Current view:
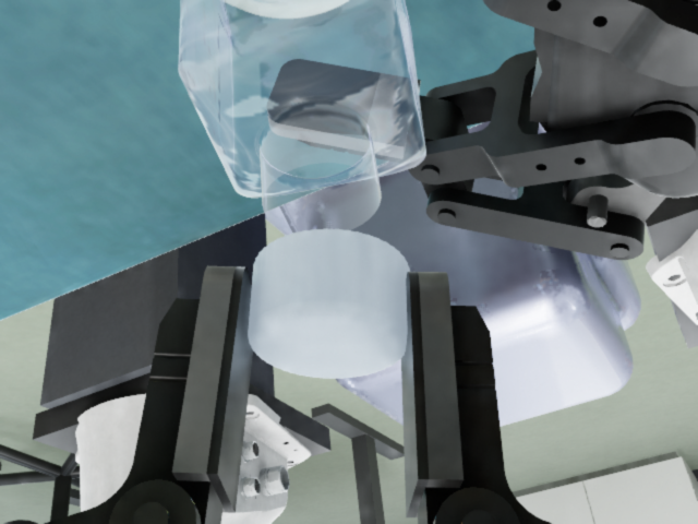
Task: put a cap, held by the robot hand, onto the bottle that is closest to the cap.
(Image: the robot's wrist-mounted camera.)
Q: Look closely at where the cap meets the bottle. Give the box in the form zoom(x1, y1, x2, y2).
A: zoom(130, 0, 530, 400)
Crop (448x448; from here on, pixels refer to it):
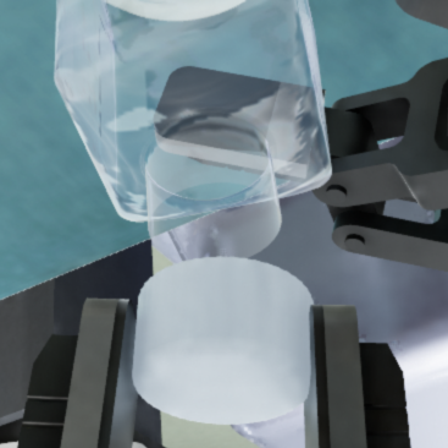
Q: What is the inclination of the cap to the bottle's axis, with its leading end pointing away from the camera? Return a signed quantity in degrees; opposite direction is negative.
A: -1
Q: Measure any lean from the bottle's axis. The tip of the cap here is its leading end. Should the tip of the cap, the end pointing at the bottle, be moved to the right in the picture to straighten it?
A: No
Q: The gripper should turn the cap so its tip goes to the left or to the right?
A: So the tip goes to the left.
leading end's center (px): x=225, y=305
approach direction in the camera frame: [-0.10, -0.83, 0.55]
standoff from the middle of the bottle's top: 34 mm
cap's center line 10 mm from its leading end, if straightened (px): x=231, y=357
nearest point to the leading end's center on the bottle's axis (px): x=223, y=306
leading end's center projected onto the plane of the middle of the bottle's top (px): x=209, y=155
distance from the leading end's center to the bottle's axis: 1 mm
